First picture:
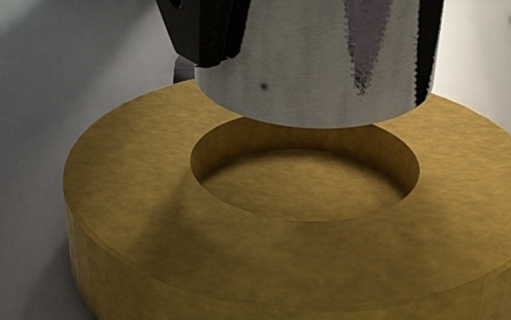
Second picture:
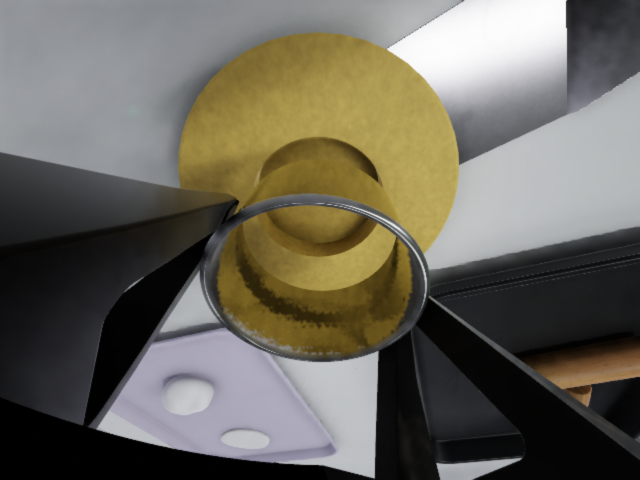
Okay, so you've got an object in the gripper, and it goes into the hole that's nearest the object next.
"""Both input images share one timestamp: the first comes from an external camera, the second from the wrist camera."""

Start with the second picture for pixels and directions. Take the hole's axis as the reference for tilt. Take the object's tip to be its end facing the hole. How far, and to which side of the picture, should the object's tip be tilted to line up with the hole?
2.2° to the left
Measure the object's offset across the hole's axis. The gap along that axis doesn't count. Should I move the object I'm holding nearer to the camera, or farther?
I should move it nearer.
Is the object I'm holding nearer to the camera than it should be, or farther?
It's farther than it should be.
